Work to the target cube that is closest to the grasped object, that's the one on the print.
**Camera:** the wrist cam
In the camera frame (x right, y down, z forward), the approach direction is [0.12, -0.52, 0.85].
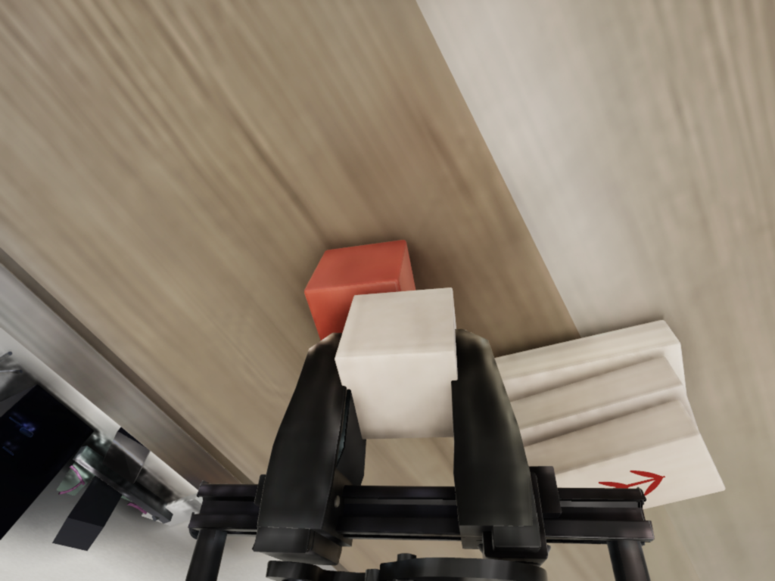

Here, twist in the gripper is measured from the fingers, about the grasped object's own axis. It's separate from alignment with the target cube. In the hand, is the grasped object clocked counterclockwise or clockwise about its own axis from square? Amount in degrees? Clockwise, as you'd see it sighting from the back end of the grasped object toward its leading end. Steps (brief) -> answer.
Across its leading end, its midline runs from (362, 333) to (456, 327)
Square in the fingers, that would run from (362, 333) to (456, 328)
So it's rolled about 1° counterclockwise
So: 1 deg counterclockwise

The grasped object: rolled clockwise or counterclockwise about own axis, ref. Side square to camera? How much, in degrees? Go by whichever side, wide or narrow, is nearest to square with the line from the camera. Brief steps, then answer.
Across its leading end, its midline runs from (362, 333) to (456, 327)
Square to the camera, that would run from (361, 325) to (455, 335)
So it's rolled about 12° counterclockwise
So: 12 deg counterclockwise
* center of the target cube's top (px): (360, 325)
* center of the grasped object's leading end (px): (408, 330)
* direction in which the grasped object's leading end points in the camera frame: [0.10, -0.52, 0.85]
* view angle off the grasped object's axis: 37 deg
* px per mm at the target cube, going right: 3.3

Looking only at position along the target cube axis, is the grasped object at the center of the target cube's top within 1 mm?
yes
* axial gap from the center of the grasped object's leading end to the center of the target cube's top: 0.6 mm
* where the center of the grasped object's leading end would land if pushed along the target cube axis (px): (408, 329)
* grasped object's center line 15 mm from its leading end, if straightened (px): (404, 363)
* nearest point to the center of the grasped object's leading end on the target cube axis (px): (359, 326)
